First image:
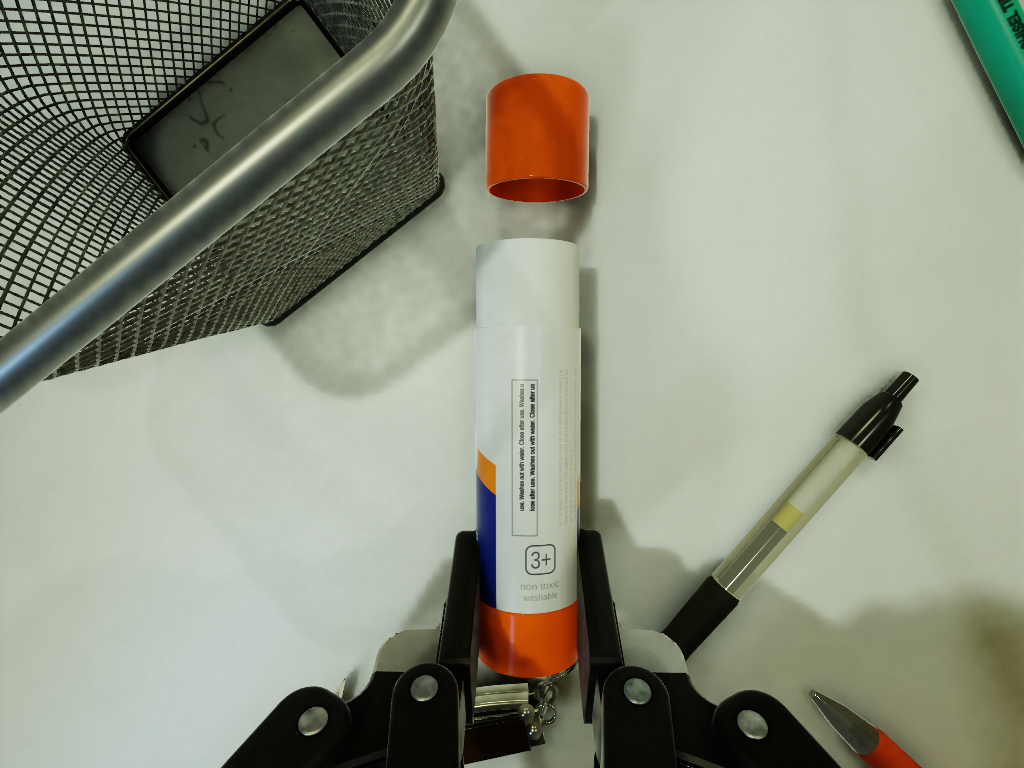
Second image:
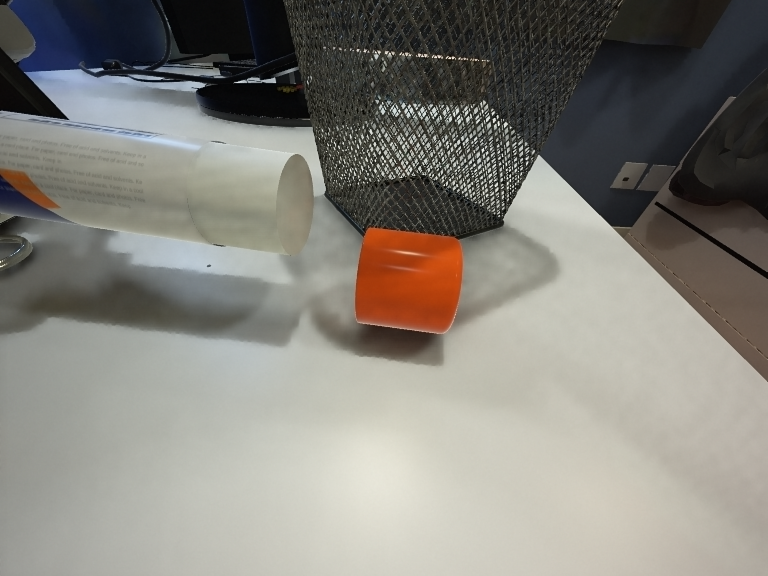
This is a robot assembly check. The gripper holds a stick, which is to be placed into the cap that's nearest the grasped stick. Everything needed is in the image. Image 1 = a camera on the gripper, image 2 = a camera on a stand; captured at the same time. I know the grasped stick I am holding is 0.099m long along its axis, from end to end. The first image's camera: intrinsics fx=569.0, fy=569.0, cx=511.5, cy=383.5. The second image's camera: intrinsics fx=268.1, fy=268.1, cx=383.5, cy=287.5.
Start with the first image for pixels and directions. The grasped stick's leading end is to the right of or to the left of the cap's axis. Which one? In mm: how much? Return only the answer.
Left, 2.2 mm
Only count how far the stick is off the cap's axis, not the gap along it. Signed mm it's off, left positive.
2.2 mm
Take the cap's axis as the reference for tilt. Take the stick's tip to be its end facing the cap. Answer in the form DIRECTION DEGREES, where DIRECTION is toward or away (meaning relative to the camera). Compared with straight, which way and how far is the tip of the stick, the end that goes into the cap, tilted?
away 2
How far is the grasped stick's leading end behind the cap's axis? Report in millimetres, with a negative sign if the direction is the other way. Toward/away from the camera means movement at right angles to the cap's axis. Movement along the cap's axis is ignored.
-17.7
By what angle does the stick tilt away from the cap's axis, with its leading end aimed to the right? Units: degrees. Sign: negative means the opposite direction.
-1
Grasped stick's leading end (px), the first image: (527, 248)
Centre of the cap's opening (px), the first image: (536, 191)
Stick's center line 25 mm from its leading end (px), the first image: (527, 352)
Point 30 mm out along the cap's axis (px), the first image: (535, 303)
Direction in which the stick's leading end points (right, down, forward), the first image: [0.00, -1.00, -0.05]
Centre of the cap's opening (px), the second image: (364, 275)
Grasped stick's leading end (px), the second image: (298, 207)
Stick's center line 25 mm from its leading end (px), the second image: (203, 193)
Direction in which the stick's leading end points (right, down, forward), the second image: [0.99, 0.15, -0.03]
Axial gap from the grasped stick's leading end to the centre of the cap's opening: 17.8 mm
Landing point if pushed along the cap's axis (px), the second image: (366, 215)
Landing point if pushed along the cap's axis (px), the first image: (528, 172)
